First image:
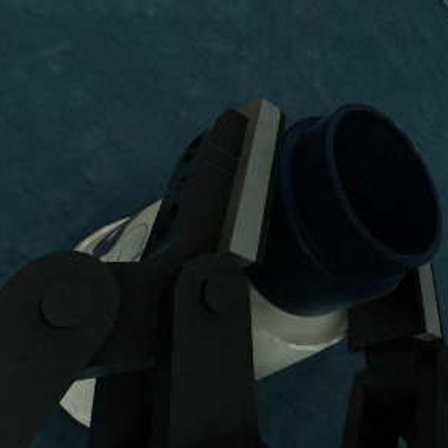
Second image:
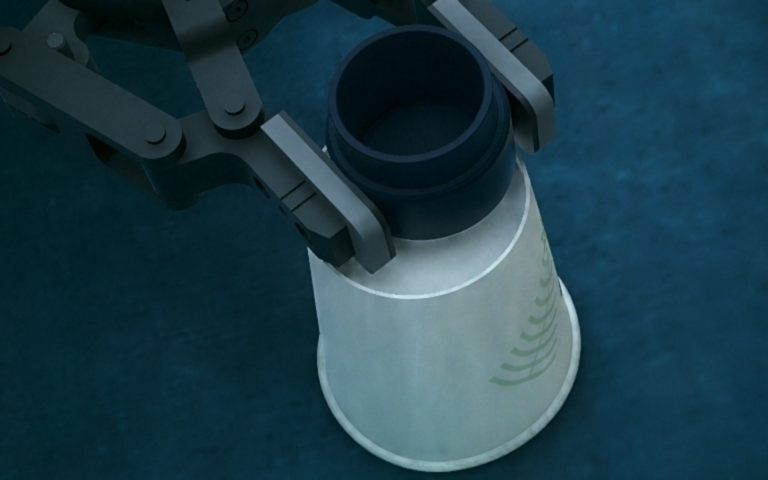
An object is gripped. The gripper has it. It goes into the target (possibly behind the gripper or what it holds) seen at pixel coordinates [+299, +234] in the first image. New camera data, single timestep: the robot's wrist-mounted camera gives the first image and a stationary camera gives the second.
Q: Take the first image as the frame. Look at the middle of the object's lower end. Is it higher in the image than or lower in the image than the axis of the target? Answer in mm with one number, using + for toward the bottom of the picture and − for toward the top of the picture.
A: -2.3
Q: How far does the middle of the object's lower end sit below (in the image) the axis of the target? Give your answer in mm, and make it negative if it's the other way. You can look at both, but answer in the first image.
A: -2.3
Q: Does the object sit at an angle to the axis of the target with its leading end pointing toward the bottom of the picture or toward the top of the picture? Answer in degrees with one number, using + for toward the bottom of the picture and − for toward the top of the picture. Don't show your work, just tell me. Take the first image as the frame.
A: -1
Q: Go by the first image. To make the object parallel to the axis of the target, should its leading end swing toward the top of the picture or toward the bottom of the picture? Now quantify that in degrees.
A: Down, 1°
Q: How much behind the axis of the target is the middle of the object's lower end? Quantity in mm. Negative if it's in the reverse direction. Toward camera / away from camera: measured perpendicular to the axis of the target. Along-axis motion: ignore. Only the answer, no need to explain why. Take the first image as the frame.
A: -5.4
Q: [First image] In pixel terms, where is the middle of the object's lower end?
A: [295, 226]
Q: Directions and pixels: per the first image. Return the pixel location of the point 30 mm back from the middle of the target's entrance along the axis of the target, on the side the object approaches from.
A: [384, 189]
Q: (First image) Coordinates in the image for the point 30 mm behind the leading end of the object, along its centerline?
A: [385, 179]
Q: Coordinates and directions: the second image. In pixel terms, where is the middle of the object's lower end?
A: [426, 166]
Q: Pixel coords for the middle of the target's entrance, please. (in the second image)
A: [415, 196]
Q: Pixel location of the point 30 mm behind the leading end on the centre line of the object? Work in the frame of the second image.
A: [410, 94]
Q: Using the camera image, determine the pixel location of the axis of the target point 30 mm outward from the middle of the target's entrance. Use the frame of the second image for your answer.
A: [400, 127]
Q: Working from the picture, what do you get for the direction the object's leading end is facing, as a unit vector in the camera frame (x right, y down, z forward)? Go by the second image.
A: [0.14, 0.48, 0.86]
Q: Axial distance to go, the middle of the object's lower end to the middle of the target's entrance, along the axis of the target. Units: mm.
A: 5.1 mm
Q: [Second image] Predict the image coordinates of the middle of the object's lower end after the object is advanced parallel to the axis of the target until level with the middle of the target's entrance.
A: [429, 177]
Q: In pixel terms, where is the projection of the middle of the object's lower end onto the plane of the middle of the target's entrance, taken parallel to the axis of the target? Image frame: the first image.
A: [282, 233]
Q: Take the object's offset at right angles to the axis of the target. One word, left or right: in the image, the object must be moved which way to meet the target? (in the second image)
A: left
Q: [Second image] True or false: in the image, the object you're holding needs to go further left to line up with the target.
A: True
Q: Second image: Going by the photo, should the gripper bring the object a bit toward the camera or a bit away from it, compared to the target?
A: A bit toward the camera, 4.3 mm.
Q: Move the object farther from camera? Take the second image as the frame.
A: No
